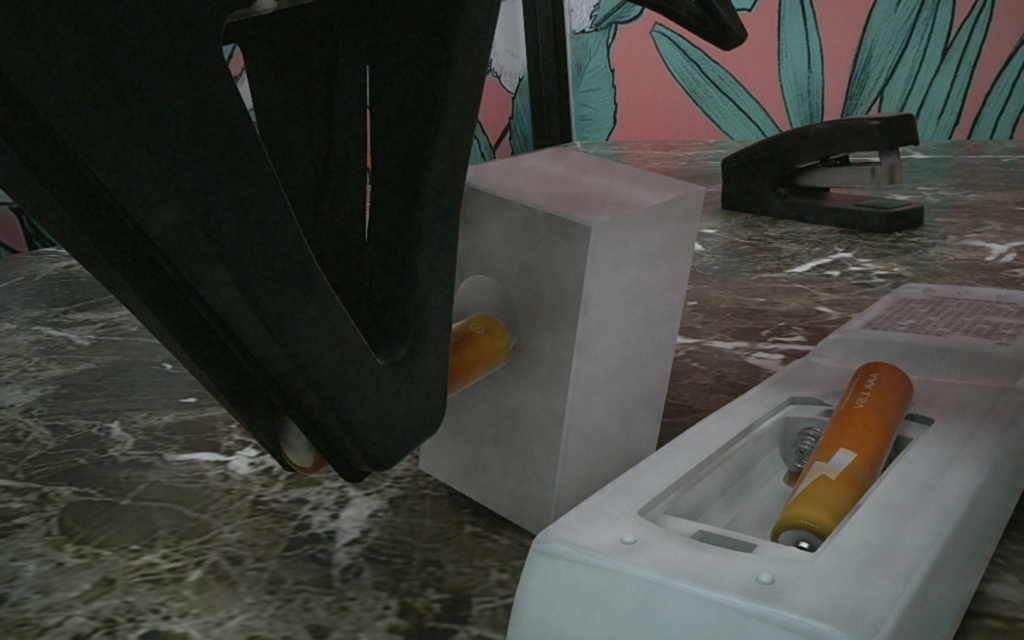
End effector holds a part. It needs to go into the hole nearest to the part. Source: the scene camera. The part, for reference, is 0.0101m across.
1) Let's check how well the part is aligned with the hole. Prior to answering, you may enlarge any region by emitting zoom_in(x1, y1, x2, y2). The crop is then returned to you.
zoom_in(420, 250, 630, 460)
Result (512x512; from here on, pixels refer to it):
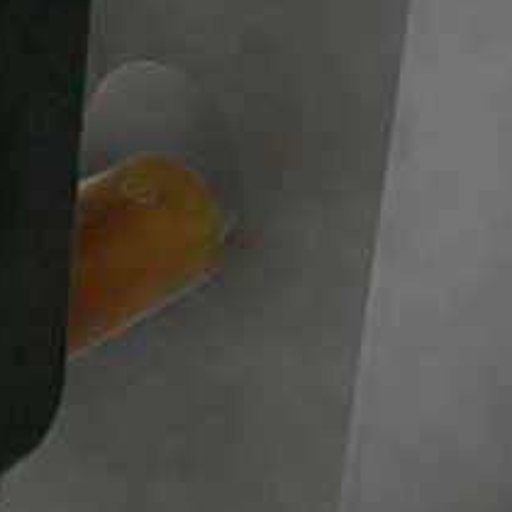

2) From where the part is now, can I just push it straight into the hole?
Not yet. Swing the part's back end 3° up in the image, pivoting on its leading end. Shift the part 4.0 mm up in the image. Then guide it straight in.

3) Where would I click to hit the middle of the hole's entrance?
(160, 161)

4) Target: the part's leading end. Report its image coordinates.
(179, 214)

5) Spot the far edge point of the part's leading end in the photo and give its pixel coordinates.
(134, 232)

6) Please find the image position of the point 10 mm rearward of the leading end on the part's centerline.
(85, 263)

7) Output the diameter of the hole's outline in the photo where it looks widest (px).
205

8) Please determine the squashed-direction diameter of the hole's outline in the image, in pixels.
147

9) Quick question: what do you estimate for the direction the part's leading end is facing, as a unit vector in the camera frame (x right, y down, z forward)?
[0.61, -0.32, 0.72]

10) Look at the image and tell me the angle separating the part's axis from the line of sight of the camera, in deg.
45

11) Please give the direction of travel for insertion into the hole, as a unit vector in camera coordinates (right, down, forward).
[0.62, -0.26, 0.74]

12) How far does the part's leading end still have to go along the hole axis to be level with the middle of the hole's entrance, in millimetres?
1.9 mm

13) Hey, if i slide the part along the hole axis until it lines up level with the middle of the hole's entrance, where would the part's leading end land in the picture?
(196, 207)

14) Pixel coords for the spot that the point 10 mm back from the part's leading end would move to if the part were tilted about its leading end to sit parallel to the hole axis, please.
(84, 255)

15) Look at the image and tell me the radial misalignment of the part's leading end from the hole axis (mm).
4.3

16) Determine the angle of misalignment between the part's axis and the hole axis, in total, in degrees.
3
